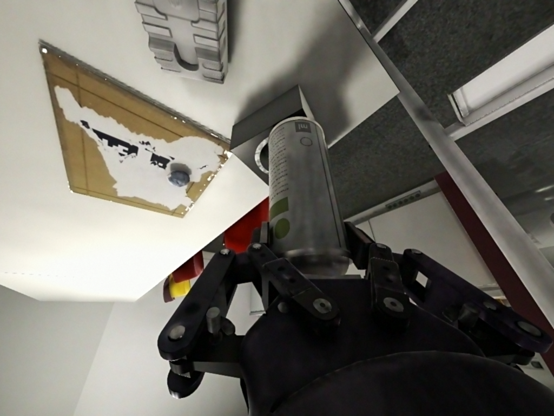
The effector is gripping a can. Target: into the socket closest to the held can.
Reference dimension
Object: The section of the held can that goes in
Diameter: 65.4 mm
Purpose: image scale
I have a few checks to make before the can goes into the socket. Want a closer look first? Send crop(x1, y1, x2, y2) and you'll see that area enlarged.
crop(120, 20, 410, 310)
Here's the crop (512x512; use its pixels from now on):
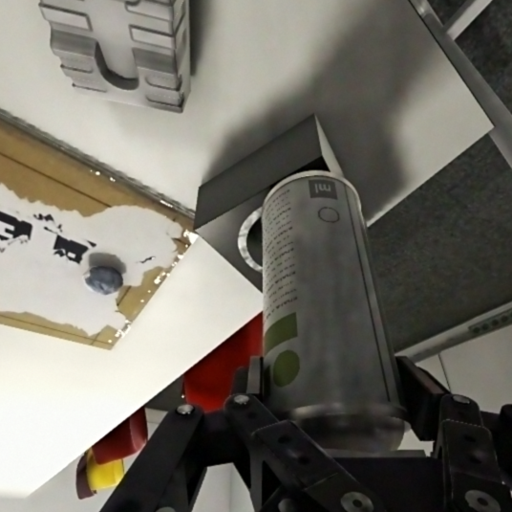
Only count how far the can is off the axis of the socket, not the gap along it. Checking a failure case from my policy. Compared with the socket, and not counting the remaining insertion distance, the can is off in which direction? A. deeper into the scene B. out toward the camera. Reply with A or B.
B
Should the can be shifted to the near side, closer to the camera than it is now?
No
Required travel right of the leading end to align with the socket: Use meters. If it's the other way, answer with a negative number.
-0.015
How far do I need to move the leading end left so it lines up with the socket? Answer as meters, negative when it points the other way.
0.015
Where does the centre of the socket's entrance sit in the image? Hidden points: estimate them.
(291, 243)
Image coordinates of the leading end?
(310, 216)
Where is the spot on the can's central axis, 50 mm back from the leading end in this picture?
(316, 274)
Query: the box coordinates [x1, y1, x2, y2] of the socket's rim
[246, 205, 337, 273]
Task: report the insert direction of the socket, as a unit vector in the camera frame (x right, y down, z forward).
[-0.04, -0.86, 0.51]
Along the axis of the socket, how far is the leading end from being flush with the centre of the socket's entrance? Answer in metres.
0.009 m
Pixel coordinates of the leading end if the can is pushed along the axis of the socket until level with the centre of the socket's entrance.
(309, 207)
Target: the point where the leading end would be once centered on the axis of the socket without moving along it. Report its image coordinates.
(292, 252)
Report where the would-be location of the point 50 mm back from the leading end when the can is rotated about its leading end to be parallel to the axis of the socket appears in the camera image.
(317, 273)
